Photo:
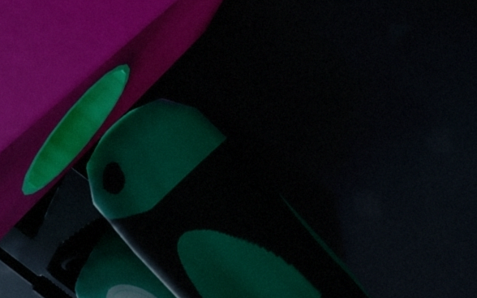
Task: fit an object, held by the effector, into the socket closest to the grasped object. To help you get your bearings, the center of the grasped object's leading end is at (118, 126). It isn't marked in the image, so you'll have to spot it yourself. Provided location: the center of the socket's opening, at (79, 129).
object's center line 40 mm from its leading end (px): (259, 277)
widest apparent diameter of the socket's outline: 150 px
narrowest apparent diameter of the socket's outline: 32 px
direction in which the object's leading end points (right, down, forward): [-0.69, -0.72, 0.06]
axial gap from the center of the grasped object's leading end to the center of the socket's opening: 6.0 mm
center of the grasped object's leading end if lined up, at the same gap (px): (103, 147)
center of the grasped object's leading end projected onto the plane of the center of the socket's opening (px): (94, 107)
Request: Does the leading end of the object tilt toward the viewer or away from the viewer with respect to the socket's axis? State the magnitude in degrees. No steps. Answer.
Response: away, 0.7°
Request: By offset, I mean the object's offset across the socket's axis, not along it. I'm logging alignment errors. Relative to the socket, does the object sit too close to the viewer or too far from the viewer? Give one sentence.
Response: It sits too close to the viewer.
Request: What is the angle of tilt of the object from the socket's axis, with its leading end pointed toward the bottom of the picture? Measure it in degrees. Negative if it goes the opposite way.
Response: -9.8
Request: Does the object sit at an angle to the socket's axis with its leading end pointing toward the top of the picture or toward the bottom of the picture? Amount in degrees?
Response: up, 9.8°
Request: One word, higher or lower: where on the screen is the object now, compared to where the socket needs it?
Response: higher
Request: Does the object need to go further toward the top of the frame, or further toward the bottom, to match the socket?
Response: Further toward the bottom
